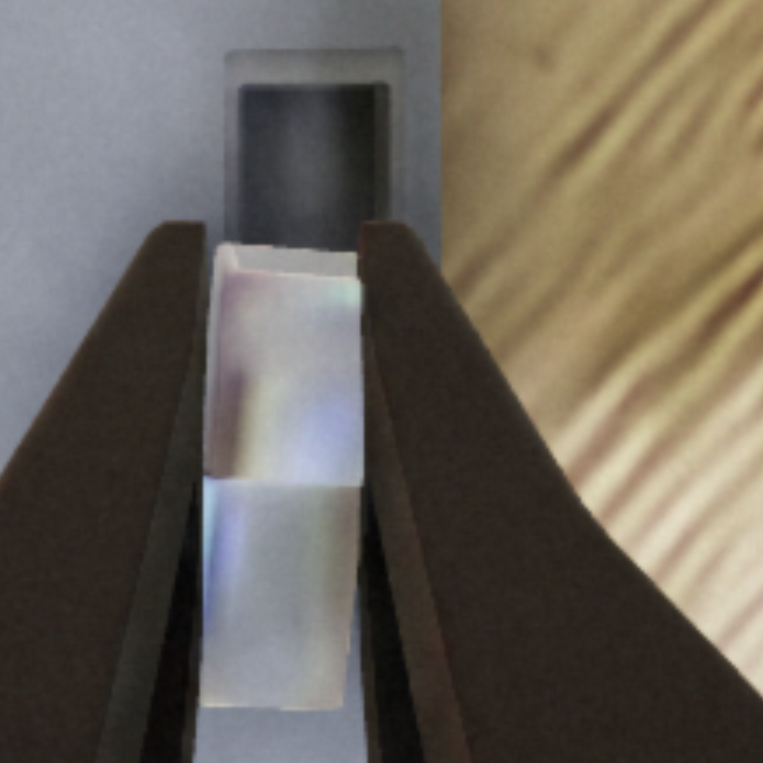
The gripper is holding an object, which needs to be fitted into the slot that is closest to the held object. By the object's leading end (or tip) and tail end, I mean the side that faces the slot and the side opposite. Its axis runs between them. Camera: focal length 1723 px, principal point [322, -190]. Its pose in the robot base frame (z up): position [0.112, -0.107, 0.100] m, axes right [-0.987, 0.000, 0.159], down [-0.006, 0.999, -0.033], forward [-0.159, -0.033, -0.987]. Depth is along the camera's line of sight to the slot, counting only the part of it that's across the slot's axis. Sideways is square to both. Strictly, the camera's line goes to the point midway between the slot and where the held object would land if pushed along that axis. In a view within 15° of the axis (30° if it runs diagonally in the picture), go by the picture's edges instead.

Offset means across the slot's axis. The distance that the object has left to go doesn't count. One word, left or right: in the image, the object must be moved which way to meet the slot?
right

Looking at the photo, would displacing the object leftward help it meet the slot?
No

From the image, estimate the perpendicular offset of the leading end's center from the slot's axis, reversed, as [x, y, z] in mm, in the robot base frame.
[-5.4, -7.6, 0.0]

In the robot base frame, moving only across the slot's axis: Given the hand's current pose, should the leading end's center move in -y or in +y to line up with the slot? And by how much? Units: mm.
7.6 mm -y

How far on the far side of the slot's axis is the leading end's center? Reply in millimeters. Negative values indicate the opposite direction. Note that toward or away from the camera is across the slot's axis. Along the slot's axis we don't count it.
4.3

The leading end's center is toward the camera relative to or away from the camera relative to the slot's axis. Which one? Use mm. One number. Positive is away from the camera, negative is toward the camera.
4.3

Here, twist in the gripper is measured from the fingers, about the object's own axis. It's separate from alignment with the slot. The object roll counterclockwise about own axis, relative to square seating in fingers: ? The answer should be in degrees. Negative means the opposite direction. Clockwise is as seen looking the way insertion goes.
-6

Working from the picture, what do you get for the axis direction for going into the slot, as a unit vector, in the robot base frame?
[0.00, 0.00, -1.00]

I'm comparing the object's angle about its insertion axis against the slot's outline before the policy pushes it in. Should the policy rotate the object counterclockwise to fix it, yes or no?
Yes.

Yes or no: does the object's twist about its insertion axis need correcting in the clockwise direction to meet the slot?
No

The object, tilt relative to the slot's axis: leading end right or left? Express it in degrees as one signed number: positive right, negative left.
2

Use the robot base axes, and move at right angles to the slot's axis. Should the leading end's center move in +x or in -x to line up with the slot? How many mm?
5.4 mm -x

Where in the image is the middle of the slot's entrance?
[315, 268]

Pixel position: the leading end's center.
[271, 450]

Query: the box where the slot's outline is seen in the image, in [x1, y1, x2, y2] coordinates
[238, 81, 390, 459]

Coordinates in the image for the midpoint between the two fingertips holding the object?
[282, 294]

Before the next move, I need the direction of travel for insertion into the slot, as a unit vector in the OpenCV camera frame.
[-0.16, 0.03, 0.99]

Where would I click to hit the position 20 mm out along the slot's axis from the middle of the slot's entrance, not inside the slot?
[364, 342]

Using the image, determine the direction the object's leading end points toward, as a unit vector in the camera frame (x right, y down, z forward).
[-0.13, 0.01, 0.99]

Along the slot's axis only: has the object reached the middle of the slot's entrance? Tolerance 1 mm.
no

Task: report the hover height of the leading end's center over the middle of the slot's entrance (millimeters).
16.3

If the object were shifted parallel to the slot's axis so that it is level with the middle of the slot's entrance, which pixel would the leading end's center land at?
[242, 376]
